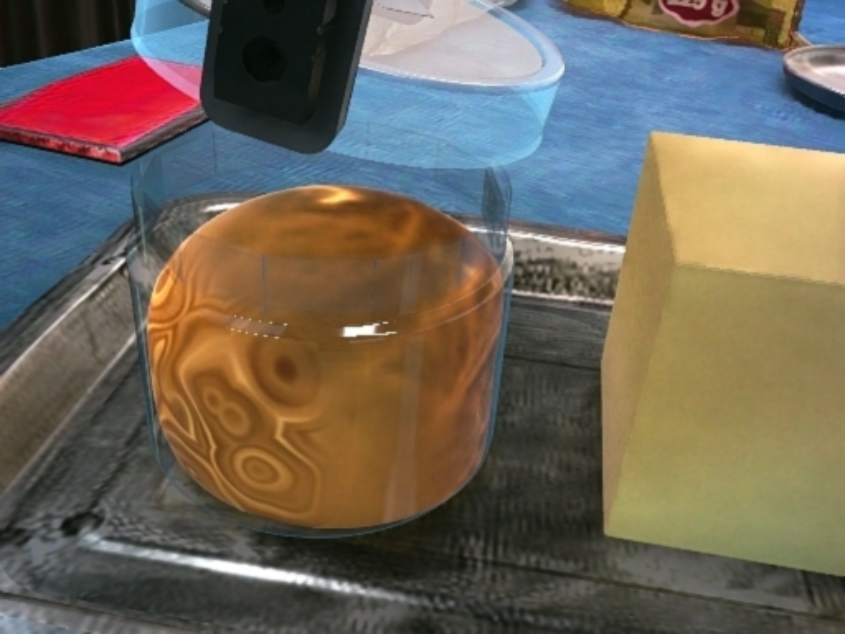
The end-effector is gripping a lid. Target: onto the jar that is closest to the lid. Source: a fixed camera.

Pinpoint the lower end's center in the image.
[346, 72]
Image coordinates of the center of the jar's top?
[324, 177]
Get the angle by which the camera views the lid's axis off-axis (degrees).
72°
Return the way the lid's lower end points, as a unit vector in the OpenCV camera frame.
[-0.27, 0.81, 0.52]
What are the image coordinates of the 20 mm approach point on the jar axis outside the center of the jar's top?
[324, 83]
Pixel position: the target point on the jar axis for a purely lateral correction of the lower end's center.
[324, 76]
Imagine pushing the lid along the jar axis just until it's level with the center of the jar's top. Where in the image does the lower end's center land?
[345, 170]
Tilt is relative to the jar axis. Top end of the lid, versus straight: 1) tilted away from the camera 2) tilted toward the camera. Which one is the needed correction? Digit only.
1
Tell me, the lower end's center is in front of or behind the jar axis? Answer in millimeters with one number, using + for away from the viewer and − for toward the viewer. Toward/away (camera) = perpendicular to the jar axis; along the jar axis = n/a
4
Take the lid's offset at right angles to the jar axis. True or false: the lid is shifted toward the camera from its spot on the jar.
False
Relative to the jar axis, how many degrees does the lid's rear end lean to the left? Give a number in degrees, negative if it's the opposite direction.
-12
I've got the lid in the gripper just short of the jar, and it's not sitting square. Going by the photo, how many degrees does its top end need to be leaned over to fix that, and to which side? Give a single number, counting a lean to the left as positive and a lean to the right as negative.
12°
